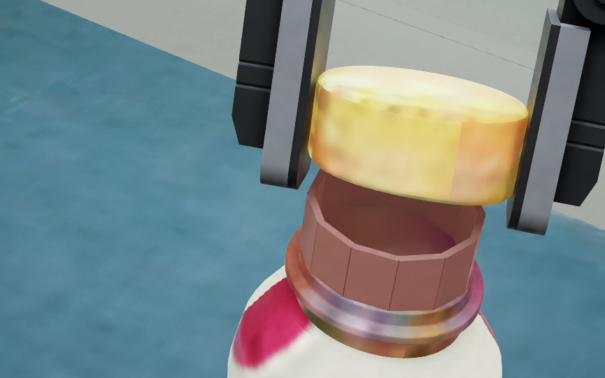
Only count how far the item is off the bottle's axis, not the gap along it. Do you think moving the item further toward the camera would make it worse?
No

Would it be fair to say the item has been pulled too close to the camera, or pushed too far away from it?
pushed

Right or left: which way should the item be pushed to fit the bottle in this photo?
It should be pushed to the left.

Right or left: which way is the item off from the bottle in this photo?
It's off to the right.

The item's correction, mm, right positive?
-1.7 mm

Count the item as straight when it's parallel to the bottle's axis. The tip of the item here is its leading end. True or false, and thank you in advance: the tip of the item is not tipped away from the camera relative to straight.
True

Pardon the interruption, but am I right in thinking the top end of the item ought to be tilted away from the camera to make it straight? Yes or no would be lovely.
No
